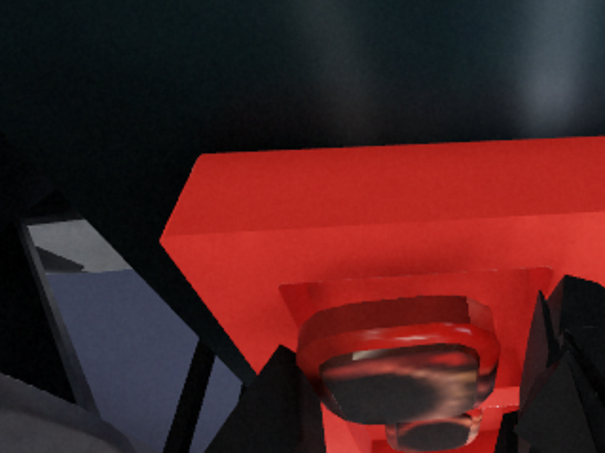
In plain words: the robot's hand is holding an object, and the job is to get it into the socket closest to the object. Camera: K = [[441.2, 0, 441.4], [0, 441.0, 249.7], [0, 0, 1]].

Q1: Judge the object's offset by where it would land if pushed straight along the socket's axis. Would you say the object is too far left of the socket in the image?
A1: Yes
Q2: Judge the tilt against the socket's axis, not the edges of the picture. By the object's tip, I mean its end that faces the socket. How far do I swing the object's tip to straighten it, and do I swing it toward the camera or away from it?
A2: 4°, away from the camera
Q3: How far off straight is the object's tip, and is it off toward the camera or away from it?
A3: 4°, toward the camera
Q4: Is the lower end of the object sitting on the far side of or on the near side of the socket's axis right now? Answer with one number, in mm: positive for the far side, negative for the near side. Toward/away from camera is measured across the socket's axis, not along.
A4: -16.8
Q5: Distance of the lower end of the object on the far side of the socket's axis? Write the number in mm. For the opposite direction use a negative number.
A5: -16.8
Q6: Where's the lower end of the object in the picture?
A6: [403, 343]
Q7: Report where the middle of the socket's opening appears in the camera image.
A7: [425, 346]
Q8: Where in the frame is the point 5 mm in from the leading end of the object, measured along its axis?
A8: [405, 369]
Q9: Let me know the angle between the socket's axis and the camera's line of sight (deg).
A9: 60 deg
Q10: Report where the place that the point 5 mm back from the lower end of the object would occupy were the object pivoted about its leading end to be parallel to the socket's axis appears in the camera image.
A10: [404, 368]
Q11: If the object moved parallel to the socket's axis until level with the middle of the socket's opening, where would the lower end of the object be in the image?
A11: [402, 305]
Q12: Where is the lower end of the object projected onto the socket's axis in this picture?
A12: [428, 382]
